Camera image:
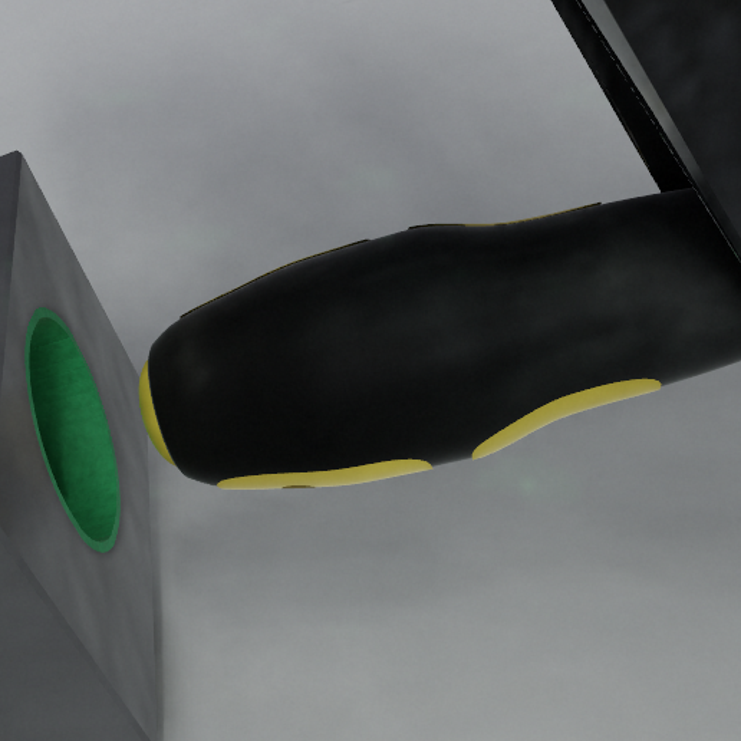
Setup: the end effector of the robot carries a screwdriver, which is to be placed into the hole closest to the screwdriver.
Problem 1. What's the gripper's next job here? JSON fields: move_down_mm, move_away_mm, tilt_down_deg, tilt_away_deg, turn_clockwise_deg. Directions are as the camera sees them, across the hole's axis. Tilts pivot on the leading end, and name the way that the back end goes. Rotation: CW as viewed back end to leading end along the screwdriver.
{"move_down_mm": -0.8, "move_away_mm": -2.5, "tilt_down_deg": -1, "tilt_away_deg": 0, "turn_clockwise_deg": 0}
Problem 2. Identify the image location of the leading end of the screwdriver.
[145, 416]
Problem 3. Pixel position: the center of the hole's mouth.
[75, 428]
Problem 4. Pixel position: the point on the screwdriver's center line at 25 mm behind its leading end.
[360, 362]
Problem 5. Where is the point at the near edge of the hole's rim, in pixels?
[40, 437]
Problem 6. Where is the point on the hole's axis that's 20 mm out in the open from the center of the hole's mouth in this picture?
[240, 384]
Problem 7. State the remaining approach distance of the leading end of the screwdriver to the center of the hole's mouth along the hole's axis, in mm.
8 mm
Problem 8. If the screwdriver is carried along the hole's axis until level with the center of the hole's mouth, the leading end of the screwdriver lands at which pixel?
[83, 432]
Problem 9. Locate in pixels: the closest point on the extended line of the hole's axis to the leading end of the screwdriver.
[138, 411]
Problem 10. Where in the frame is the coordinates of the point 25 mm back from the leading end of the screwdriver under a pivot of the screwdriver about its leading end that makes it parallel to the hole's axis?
[359, 360]
